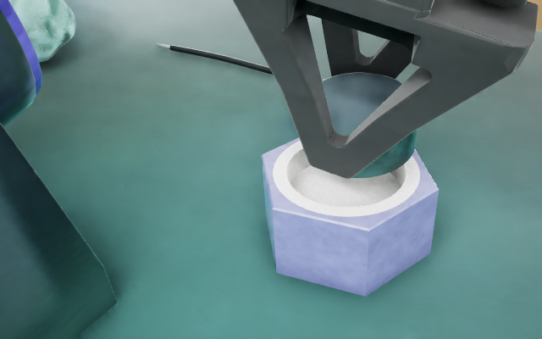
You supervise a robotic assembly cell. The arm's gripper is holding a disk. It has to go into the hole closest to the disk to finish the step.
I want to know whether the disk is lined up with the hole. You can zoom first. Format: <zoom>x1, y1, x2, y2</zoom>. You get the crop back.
<zoom>200, 0, 490, 290</zoom>
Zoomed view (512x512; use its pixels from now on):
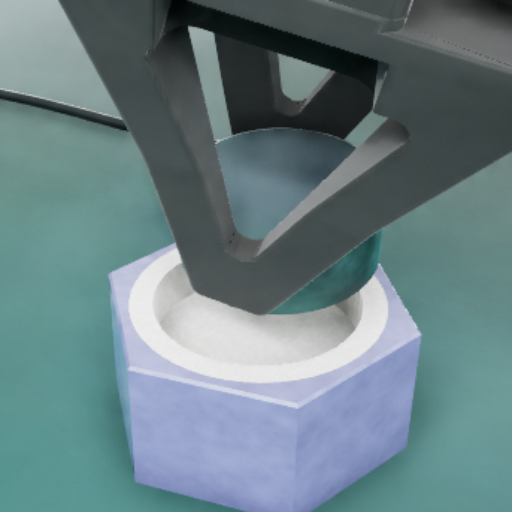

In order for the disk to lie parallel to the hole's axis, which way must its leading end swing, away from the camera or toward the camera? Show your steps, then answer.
Leading end at (279, 247)
10 mm back along its center line: (279, 206)
If it were straight, that would be at (280, 202)
The difference has a component of 3.3 px toward the camera
At about 2.69 px/mm, that's 3.3 / 2.69 = 1.2 mm
Its back end leans asin(1.2 / 10) = 7° that way, so its leading end points away from the camera
Final answer: toward

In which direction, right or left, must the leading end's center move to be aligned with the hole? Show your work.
Leading end at (279, 247), hole at (256, 300)
Gap along the axis ≈ 5.5 mm
Pushed straight in, it lands at (278, 271)
Its miss has a component of 20.8 px right
Scale that way ≈ 5.22 px/mm
Offset = 20.8 / 5.22 = 4.0 mm
Final answer: left

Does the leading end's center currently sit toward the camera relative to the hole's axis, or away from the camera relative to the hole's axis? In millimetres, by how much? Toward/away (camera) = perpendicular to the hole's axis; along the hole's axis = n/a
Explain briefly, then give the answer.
Leading end at (279, 247), hole at (256, 300)
Gap along the axis ≈ 5.5 mm
Pushed straight in, it lands at (278, 271)
Its miss has a component of 29.2 px away from the camera
Scale that way ≈ 2.94 px/mm
Offset = 29.2 / 2.94 = 9.9 mm
Final answer: away, 9.9 mm

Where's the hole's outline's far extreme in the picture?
(259, 244)

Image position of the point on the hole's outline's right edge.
(363, 303)

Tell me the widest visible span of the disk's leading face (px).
201 px

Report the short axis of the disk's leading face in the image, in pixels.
127 px

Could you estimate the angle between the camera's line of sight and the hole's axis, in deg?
55 degrees

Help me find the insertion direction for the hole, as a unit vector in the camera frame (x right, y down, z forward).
[0.05, 0.82, 0.57]
